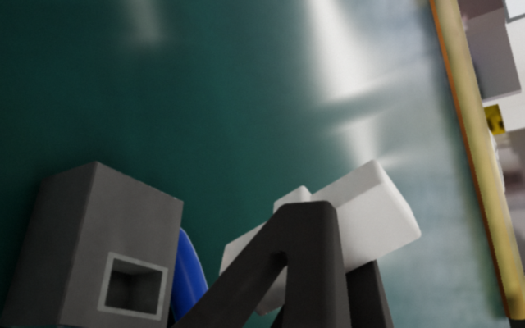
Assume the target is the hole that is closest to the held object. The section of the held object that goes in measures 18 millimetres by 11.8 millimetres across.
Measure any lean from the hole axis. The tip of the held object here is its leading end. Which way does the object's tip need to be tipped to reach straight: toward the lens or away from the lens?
Away from the lens, by 5°.
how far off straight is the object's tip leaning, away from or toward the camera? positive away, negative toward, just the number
-5°
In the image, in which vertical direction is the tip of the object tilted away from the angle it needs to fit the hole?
Down
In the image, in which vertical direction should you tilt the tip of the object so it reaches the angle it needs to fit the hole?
Up
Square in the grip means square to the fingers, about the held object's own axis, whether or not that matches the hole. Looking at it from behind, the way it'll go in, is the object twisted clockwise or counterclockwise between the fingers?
clockwise
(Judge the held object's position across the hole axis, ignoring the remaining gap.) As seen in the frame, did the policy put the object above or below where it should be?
Below
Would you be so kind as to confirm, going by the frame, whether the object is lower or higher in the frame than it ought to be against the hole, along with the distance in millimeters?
Lower, 1 mm
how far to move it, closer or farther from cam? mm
closer, 7 mm
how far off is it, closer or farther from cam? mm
farther, 7 mm
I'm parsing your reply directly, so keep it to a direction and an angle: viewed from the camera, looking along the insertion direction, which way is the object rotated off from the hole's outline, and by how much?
clockwise 31°
